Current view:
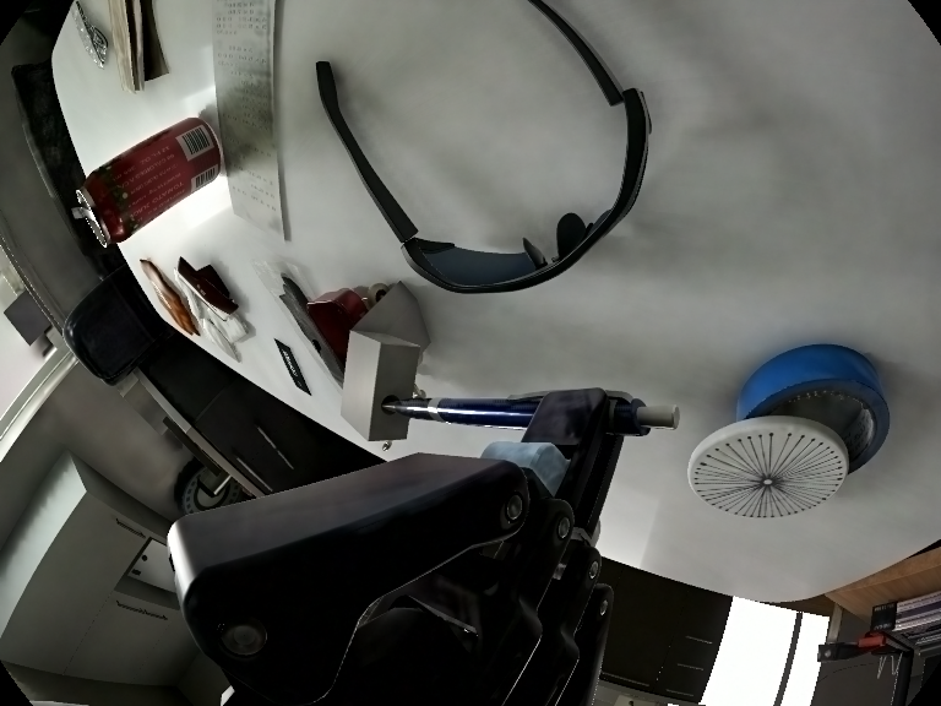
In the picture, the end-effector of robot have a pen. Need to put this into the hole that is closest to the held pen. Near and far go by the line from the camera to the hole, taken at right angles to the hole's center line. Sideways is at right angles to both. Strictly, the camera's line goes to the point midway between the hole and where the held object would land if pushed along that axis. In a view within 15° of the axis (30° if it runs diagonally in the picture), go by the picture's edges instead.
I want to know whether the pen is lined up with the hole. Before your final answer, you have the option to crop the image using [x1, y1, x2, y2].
[340, 350, 470, 480]
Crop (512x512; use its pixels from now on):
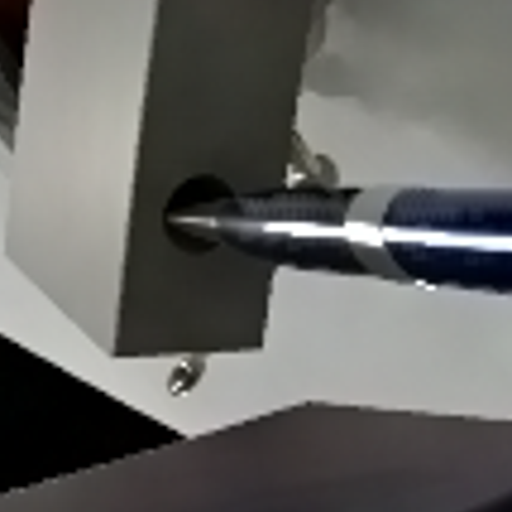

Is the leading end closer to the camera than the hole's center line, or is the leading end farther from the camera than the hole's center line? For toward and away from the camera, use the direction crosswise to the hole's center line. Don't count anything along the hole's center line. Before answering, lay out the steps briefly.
Leading end at (172, 218), hole at (200, 214)
Gap along the axis ≈ 2.2 mm
Pushed straight in, it lands at (165, 213)
Its miss has a component of 29.9 px closer to the camera
Scale that way ≈ 6.24 px/mm
Offset = 29.9 / 6.24 = 4.8 mm
Answer: Closer

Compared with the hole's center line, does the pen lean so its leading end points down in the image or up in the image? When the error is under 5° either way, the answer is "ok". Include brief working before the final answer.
Leading end at (172, 218)
50 mm back along its center line: (410, 234)
If it were straight, that would be at (374, 357)
The difference has a component of 123.1 px up in the image
At about 9.26 px/mm, that's 123.1 / 9.26 = 13.3 mm
Its back end leans asin(13.3 / 50) = 15° that way, so its leading end points down in the image
Answer: Down

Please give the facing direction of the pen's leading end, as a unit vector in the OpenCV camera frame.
[-0.69, 0.07, 0.72]

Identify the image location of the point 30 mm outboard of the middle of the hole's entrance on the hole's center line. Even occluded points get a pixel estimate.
(311, 289)
